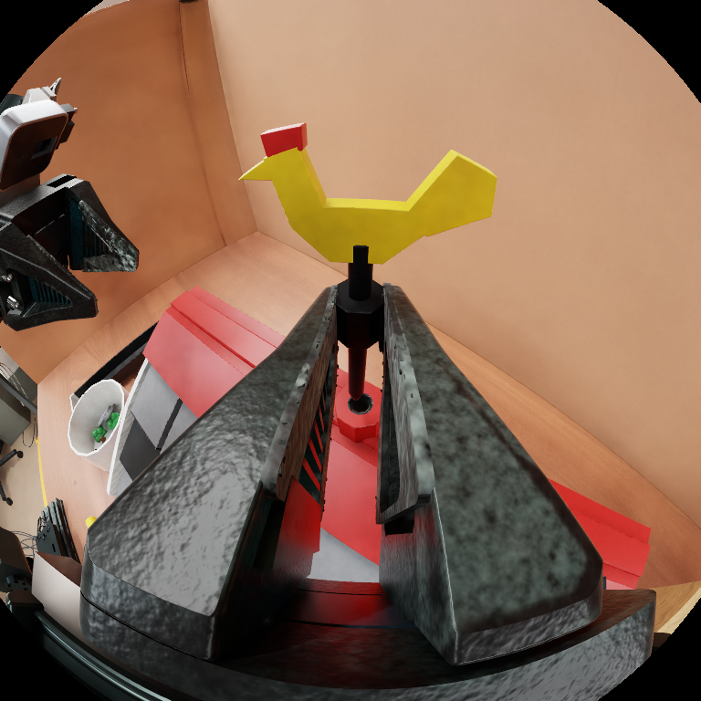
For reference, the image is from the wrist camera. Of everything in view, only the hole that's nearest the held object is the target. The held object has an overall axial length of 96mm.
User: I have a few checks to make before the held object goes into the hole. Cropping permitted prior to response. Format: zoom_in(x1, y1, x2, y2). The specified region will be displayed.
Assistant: zoom_in(300, 340, 410, 450)
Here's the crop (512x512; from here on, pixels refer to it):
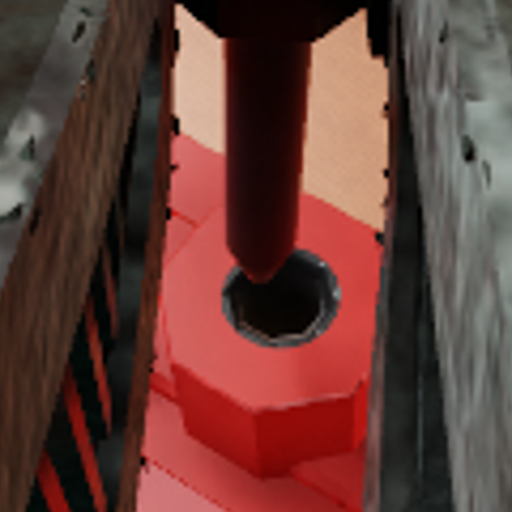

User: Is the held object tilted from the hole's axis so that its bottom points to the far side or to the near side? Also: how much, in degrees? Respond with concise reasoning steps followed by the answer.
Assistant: Bottom at [259, 271]
30 mm back along its center line: [267, 55]
If it were straight, that would be at [239, 52]
The difference has a component of 4.8 px to the near side
At about 11.35 px/mm, that's 4.8 / 11.35 = 0.4 mm
Its top leans asin(0.4 / 30) = 1° that way, so its bottom points to the far side
Answer: 1 degree to the far side

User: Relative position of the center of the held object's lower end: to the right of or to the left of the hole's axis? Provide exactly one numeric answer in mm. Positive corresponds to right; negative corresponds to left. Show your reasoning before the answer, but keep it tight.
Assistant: Bottom at [259, 271], hole at [280, 296]
Gap along the axis ≈ 8.0 mm
Pushed straight in, it lands at [263, 314]
Its miss has a component of 18.6 px left
Scale that way ≈ 11.02 px/mm
Offset = 18.6 / 11.02 = 1.7 mm
Answer: -1.7

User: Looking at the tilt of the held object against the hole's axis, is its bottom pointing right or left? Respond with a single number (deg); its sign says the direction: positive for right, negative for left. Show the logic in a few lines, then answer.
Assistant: Bottom at [259, 271]
30 mm back along its center line: [267, 55]
If it were straight, that would be at [239, 52]
The difference has a component of 28.2 px right
At about 14.73 px/mm, that's 28.2 / 14.73 = 1.9 mm
Its top leans asin(1.9 / 30) = 4° that way, so its bottom points left
Answer: -4

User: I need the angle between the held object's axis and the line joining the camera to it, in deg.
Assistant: 29

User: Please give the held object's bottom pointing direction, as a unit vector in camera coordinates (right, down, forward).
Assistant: [0.00, 0.62, 0.78]

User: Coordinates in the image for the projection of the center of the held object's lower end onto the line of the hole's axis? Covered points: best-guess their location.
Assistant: [277, 252]
